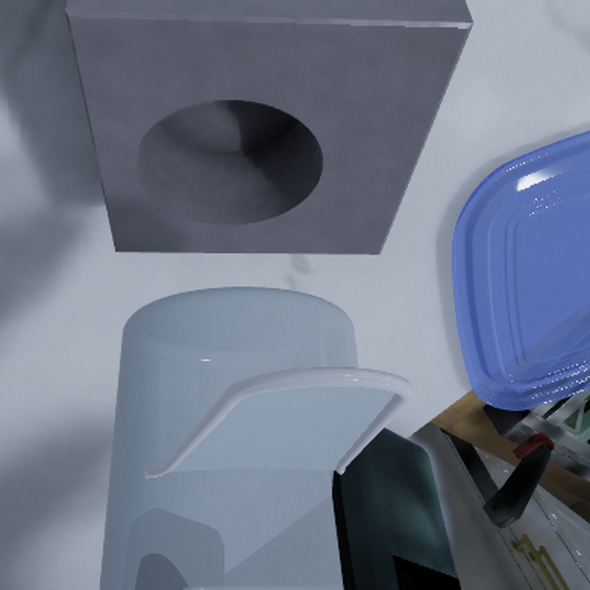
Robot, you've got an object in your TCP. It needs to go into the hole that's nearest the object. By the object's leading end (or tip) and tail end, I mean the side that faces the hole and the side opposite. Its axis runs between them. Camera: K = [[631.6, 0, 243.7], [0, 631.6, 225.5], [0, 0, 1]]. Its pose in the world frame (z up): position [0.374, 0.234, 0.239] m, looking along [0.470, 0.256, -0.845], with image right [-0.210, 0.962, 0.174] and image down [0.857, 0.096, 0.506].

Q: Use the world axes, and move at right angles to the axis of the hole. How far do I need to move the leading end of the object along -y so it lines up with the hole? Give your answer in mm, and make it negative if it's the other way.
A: -0.6
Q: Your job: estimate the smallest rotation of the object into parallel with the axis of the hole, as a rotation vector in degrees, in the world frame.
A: [2, -9, -1]
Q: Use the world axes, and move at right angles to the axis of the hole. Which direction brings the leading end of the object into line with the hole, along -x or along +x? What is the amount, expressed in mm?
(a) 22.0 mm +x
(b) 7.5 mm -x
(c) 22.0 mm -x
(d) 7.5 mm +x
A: d
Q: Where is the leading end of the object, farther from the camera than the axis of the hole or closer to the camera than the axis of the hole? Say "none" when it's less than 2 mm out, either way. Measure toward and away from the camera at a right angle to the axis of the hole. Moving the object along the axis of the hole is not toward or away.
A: Closer
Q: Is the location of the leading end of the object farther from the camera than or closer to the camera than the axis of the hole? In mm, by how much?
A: 8.1 mm closer
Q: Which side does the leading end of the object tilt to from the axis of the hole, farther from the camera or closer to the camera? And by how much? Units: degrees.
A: 9° closer
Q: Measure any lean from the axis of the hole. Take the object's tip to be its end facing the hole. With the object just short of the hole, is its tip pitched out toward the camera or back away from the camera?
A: Out toward the camera
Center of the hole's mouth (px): (229, 170)
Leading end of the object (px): (238, 323)
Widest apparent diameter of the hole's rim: 188 px
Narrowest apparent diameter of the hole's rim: 124 px
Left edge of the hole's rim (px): (135, 171)
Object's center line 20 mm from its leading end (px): (239, 426)
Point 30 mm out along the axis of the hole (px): (230, 270)
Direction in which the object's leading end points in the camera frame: [-0.02, -0.89, 0.45]
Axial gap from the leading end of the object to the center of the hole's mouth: 47.6 mm
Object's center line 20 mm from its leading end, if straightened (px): (240, 422)
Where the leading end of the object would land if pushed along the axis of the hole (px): (235, 148)
